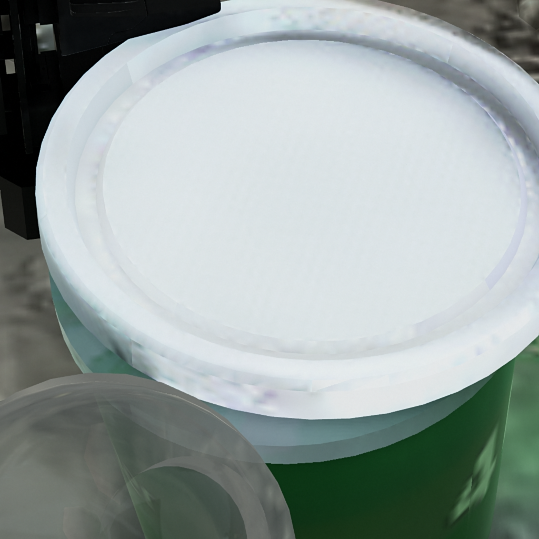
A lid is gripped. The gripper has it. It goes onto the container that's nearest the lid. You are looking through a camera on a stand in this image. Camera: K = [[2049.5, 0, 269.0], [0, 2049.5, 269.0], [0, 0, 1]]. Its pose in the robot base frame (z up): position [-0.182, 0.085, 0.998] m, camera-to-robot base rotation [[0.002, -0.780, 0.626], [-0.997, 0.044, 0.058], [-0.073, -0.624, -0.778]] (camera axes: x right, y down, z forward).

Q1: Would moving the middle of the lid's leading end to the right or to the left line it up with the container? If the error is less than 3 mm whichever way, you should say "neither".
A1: Left
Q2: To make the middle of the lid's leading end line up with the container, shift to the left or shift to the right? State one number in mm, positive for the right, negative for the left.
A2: -9.1
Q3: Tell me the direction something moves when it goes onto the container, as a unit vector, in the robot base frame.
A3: [0.00, 0.00, -1.00]
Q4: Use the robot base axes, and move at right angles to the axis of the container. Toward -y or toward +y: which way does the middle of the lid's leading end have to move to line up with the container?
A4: +y
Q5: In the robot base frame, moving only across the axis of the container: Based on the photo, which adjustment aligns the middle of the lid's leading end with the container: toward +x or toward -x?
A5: -x
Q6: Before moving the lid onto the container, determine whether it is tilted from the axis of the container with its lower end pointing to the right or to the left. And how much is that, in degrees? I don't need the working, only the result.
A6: Left, 6°
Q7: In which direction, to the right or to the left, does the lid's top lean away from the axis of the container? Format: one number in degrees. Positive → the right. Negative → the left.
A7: 6
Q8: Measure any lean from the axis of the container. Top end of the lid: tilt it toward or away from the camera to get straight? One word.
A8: toward
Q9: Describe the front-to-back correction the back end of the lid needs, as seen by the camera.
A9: Leaning toward the camera
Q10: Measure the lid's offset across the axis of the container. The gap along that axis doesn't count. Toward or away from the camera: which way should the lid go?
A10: Toward the camera
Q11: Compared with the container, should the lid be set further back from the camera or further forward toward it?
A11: Further forward
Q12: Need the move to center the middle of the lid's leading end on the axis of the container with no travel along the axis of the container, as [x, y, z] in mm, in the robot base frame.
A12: [-7.8, 8.7, 0.0]
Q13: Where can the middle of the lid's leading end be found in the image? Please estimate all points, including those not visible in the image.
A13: [310, 203]
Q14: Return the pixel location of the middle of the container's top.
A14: [291, 242]
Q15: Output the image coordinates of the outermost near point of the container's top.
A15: [309, 445]
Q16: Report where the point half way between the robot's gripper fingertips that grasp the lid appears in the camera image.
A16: [220, 23]
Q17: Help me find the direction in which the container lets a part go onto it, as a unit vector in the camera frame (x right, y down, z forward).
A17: [0.07, 0.62, 0.78]
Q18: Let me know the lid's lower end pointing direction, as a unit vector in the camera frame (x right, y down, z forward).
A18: [-0.02, 0.66, 0.75]
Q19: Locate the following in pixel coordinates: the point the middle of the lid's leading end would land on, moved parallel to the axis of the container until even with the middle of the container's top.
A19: [312, 226]
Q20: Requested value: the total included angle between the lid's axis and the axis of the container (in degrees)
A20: 6°
